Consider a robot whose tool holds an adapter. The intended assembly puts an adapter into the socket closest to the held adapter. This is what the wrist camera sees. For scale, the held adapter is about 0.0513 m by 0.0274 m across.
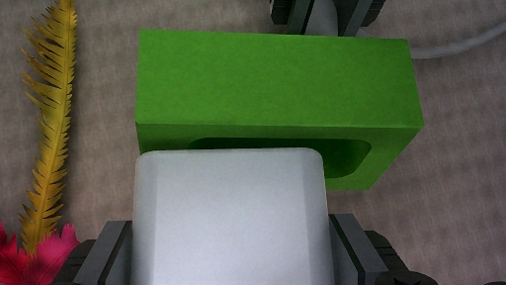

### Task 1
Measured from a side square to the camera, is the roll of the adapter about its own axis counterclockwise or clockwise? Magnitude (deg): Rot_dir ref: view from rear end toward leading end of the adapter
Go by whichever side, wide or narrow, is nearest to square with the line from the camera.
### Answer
0°

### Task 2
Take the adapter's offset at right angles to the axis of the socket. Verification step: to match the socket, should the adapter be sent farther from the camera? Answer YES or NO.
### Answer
YES

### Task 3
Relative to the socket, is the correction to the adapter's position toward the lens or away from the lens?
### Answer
Away from the lens

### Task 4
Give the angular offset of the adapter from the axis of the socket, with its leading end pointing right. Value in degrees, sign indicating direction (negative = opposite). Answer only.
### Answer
0

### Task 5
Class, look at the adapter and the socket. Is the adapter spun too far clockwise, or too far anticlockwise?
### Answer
anticlockwise

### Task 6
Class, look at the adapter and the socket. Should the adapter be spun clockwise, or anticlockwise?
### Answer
clockwise
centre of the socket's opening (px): (276, 159)
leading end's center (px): (229, 166)
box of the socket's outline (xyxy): [186, 136, 378, 178]
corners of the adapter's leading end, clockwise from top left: (132, 148), (324, 144), (311, 181), (147, 185)
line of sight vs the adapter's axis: 67°
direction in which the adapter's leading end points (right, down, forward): [-0.04, -0.90, 0.43]
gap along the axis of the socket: 3.0 mm
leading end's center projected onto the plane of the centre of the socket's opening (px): (229, 156)
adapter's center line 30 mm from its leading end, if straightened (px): (232, 270)
